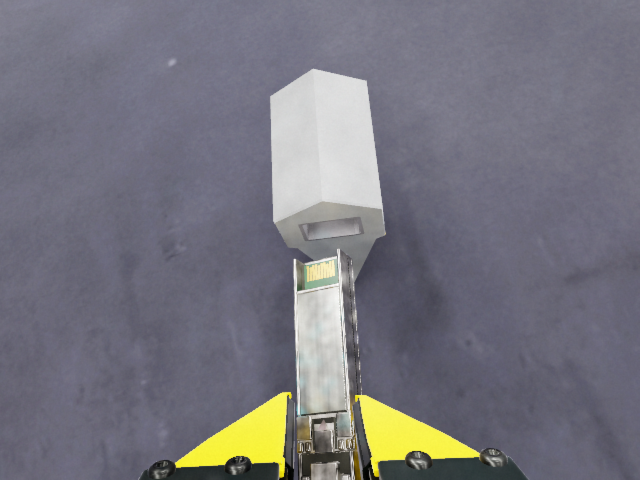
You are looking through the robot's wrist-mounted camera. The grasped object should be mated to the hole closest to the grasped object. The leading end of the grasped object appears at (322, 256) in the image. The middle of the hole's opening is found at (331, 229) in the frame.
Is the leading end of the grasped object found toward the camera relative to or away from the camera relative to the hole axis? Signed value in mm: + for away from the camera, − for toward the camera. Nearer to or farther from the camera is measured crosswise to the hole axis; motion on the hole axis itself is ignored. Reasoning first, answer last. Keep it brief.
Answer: Leading end at (322, 256), hole at (331, 229)
Gap along the axis ≈ 8.1 mm
Pushed straight in, it lands at (320, 229)
Its miss has a component of 1.3 px toward the camera
Scale that way ≈ 1.63 px/mm
Offset = 1.3 / 1.63 = 0.8 mm
=> -0.8
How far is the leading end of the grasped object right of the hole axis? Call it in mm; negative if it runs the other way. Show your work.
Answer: Leading end at (322, 256), hole at (331, 229)
Gap along the axis ≈ 8.1 mm
Pushed straight in, it lands at (320, 229)
Its miss has a component of 11.0 px left
Scale that way ≈ 3.69 px/mm
Offset = 11.0 / 3.69 = 3.0 mm
=> -3.0
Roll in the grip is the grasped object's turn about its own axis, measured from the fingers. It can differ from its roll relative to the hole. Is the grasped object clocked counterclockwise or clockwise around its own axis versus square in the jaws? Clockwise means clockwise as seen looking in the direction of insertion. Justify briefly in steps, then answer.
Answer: Across its leading end, its midline runs from (299, 261) to (346, 250)
Square in the fingers, that would run from (296, 257) to (348, 255)
So it's rolled about 27° counterclockwise
=> Counterclockwise
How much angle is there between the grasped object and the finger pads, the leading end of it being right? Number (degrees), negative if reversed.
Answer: -1
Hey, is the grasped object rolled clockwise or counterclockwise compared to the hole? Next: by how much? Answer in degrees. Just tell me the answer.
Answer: Counterclockwise, 17°
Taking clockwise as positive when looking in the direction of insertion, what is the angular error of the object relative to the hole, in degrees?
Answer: -17°
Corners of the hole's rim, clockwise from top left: (301, 225), (357, 217), (360, 233), (308, 240)
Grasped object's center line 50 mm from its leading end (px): (333, 463)
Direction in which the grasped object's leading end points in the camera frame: [-0.04, -0.91, 0.42]
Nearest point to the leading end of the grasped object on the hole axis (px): (334, 256)
